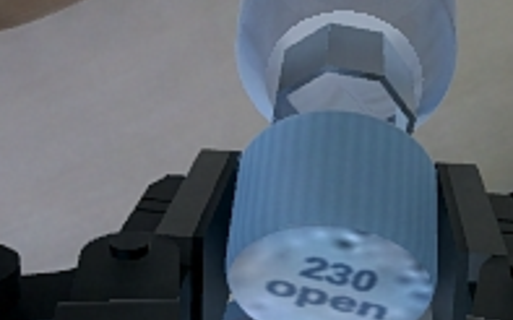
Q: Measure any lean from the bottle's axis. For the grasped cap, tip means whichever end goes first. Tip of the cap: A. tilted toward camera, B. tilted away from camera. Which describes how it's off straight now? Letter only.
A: A

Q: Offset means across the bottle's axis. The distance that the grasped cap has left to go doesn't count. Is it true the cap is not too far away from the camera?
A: Yes

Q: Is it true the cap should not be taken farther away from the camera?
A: No

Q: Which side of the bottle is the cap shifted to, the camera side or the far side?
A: The camera side, 2 mm.
